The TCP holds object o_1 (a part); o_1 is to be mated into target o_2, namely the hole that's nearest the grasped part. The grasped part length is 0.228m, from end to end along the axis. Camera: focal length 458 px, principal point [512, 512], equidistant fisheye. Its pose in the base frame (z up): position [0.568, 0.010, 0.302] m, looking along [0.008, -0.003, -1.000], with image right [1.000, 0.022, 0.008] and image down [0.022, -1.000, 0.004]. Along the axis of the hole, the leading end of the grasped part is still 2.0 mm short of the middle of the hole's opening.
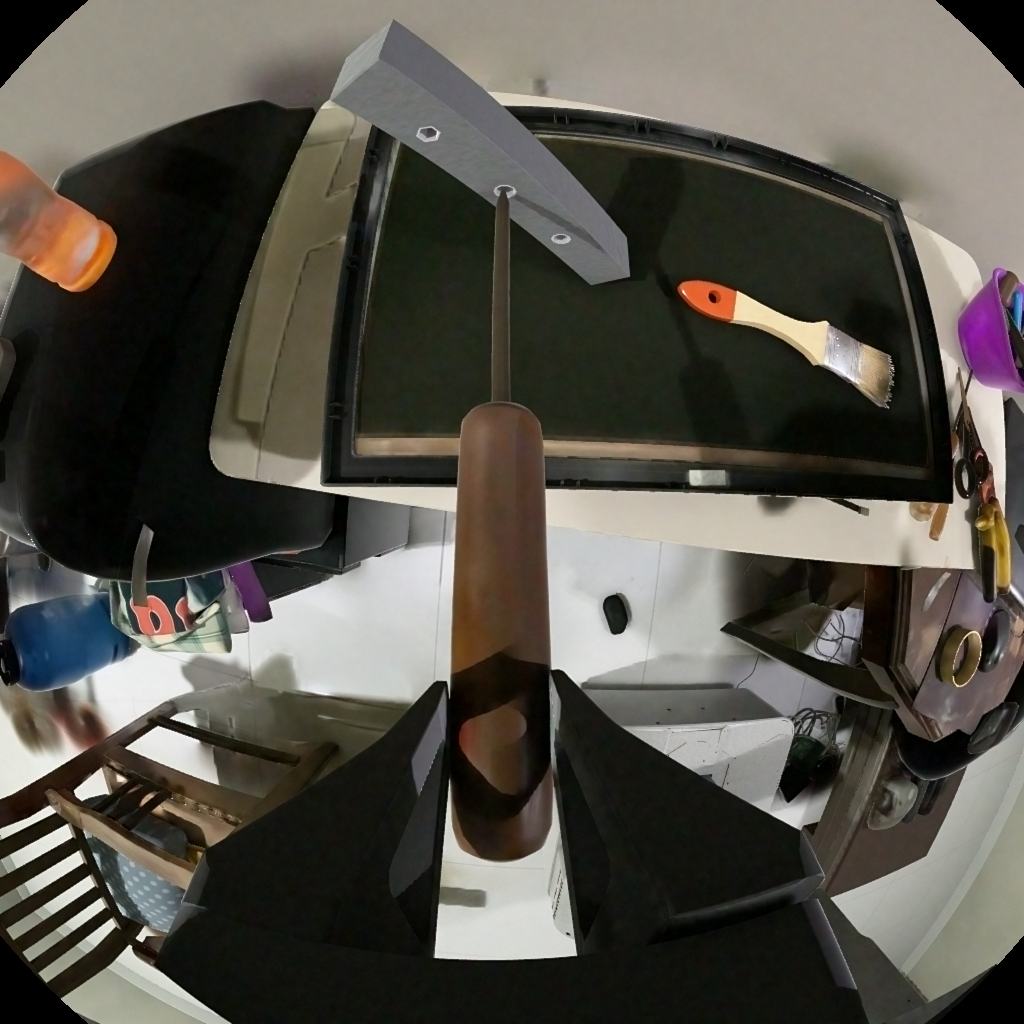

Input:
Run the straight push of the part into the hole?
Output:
Not yet. Tilt the part's back end 15 degrees further from the camera, pivoting on its leading end. Shift the part 2 mm further from the camera. Then push it straight in.
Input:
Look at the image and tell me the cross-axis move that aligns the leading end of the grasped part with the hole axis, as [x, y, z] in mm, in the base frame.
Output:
[0.7, 0.0, -1.5]
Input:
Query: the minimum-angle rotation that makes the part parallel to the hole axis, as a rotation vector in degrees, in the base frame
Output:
[15, 0, -1]
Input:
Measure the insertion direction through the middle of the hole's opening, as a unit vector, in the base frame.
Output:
[0.00, 1.00, 0.00]
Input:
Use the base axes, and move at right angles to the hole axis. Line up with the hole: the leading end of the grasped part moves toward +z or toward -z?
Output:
-z
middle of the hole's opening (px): [505, 191]
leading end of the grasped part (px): [503, 192]
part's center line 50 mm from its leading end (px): [502, 272]
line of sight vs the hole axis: 50 degrees
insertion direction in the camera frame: [0.02, -1.00, 0.00]
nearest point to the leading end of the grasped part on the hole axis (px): [504, 194]
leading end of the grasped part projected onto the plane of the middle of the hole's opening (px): [503, 189]
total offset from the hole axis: 2 mm
